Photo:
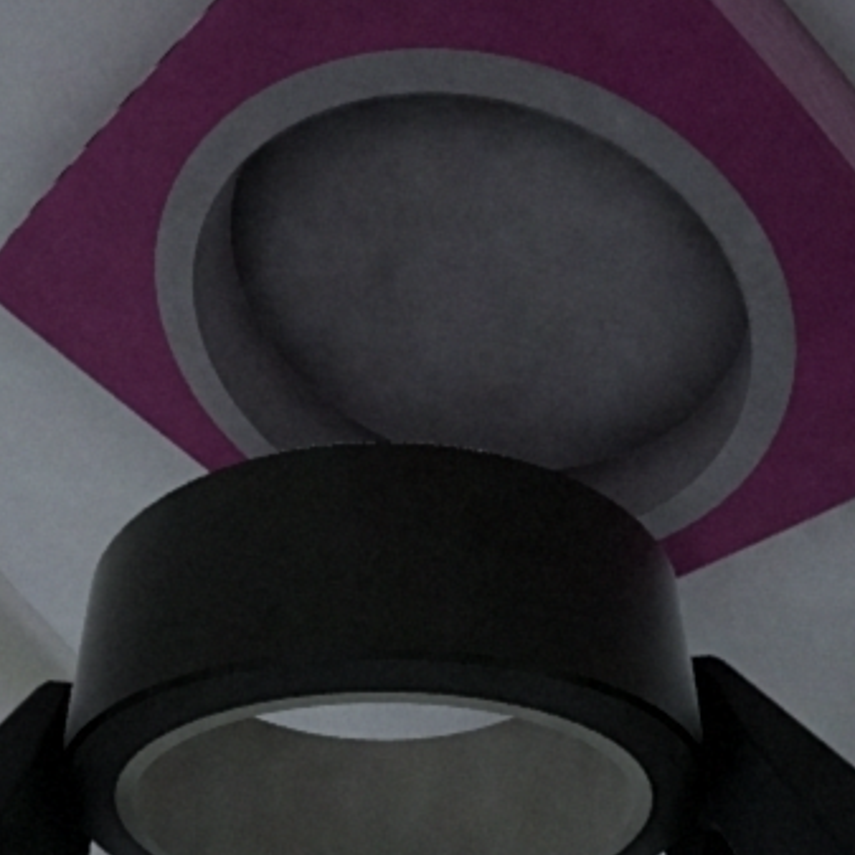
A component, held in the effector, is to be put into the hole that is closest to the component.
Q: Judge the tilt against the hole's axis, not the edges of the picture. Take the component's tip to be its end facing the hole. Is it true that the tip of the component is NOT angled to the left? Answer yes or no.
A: no
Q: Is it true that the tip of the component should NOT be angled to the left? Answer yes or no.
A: yes
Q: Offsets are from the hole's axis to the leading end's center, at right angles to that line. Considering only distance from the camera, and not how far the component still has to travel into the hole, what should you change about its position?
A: Move it closer to the camera
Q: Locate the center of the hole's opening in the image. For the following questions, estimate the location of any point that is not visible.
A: (462, 348)
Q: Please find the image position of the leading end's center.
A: (384, 634)
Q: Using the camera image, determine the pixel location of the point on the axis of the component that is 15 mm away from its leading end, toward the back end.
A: (383, 790)
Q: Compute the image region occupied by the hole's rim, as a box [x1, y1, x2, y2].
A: [192, 92, 750, 540]
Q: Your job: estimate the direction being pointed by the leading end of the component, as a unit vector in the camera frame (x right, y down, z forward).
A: [0.02, -0.73, 0.69]
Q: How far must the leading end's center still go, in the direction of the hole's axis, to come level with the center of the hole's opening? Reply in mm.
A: 24.6 mm
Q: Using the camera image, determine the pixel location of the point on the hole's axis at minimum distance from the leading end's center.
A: (399, 547)
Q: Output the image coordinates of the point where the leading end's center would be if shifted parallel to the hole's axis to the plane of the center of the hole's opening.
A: (445, 439)
